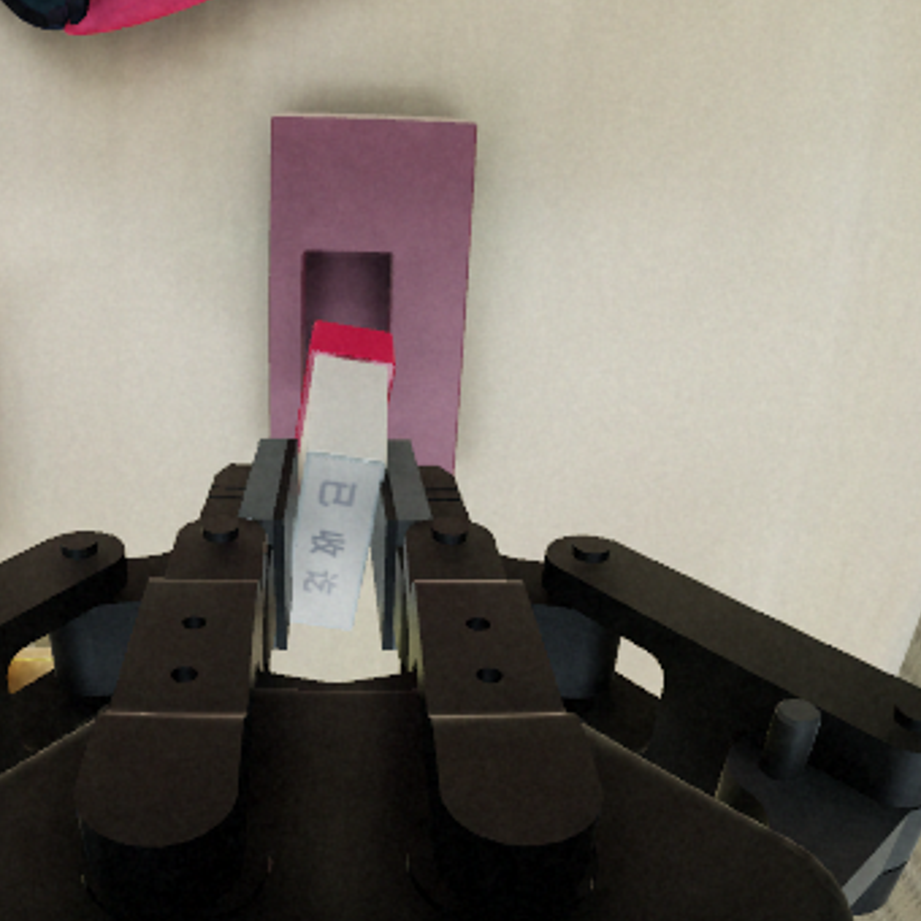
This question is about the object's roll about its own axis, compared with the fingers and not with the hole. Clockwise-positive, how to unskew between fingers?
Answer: -9°
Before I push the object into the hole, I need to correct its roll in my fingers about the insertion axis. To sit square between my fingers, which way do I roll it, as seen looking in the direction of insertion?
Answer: Counterclockwise
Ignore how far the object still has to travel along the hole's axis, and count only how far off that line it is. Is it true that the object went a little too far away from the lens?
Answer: Yes
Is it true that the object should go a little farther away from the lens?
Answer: No
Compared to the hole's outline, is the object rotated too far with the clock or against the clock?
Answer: with
